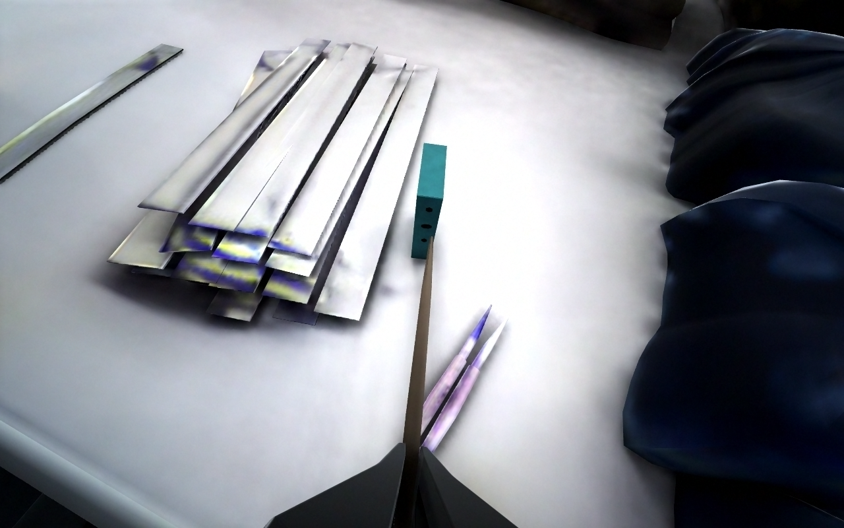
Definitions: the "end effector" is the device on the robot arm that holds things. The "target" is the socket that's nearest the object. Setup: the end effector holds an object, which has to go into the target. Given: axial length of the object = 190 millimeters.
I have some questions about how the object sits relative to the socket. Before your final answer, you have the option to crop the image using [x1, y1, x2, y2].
[390, 200, 490, 300]
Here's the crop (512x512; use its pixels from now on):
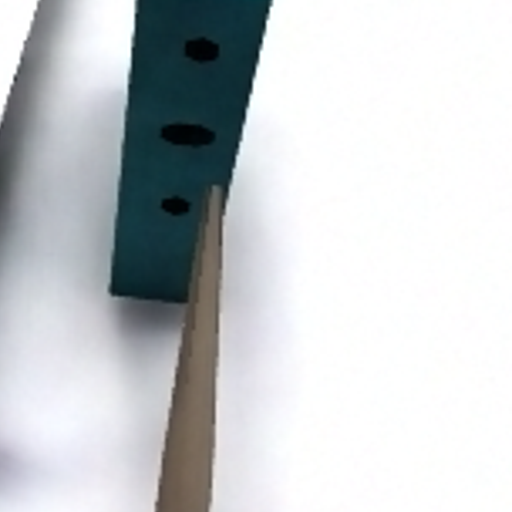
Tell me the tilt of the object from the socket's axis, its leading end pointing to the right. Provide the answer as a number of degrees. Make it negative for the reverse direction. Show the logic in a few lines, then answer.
Leading end at (214, 191)
30 mm back along its center line: (192, 417)
If it were straight, that would be at (194, 417)
The difference has a component of 2.2 px to the left
At about 9.1 px/mm, that's 2.2 / 9.1 = 0.2 mm
Its rear end leans asin(0.2 / 30) = 0° that way
=> 0
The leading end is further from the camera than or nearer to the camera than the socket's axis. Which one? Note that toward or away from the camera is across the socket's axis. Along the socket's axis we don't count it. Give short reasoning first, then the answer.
Leading end at (214, 191), socket at (187, 135)
Gap along the axis ≈ 10.7 mm
Pushed straight in, it lands at (220, 120)
Its miss has a component of 17.2 px nearer to the camera
Scale that way ≈ 4.85 px/mm
Offset = 17.2 / 4.85 = 3.5 mm
=> nearer
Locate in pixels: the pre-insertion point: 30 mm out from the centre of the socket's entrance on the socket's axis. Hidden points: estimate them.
(166, 343)
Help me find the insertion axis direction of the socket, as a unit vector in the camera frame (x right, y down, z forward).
[0.09, -0.87, 0.48]
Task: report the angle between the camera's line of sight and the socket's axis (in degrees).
53
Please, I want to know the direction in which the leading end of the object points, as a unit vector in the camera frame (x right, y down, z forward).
[0.10, -0.88, 0.47]
